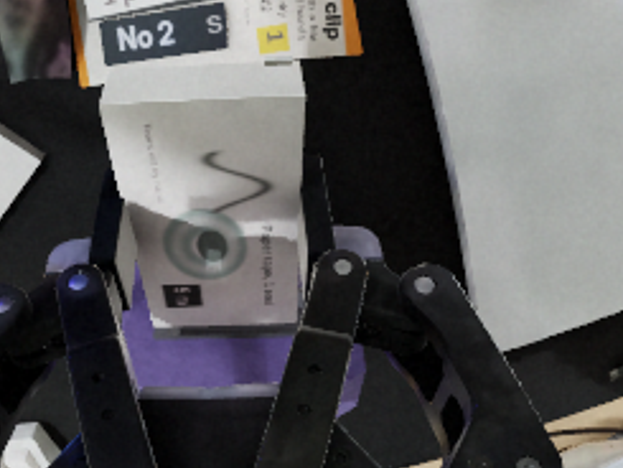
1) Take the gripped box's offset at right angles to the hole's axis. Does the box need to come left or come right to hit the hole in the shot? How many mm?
Right, 4.9 mm

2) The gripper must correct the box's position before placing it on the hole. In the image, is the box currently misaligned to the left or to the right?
To the left

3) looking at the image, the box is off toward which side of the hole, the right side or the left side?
the left side
